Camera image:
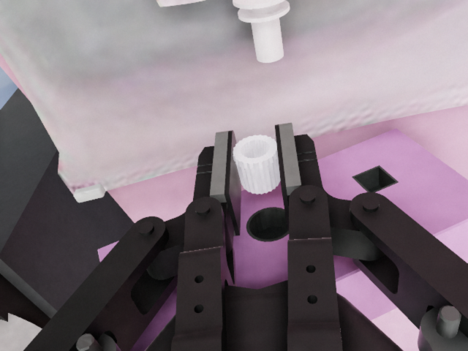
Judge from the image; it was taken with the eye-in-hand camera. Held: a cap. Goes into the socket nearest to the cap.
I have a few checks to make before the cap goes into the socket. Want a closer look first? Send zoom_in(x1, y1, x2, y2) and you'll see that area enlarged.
zoom_in(190, 110, 360, 280)
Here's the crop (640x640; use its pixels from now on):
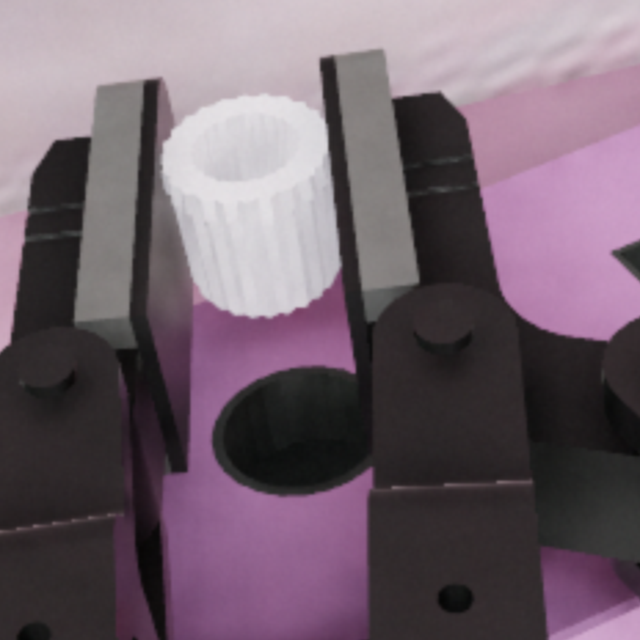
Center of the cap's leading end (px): (269,273)
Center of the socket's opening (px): (301,428)
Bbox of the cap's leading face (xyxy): [196, 224, 343, 324]
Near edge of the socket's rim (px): (313,485)
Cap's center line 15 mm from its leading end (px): (248,163)
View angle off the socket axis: 46 deg
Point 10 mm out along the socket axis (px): (287,360)
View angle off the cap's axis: 48 deg
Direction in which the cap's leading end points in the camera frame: [0.18, 0.74, 0.65]
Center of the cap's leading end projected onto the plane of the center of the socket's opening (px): (291,379)

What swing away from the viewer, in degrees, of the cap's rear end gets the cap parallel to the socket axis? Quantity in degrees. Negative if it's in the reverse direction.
3

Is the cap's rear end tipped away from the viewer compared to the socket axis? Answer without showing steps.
No

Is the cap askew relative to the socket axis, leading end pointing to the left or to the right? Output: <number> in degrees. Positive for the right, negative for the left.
-1

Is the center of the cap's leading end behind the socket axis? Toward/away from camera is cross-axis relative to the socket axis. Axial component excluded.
Yes

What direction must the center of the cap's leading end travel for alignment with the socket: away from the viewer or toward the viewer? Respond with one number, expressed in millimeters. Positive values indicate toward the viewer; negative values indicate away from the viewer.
7.9
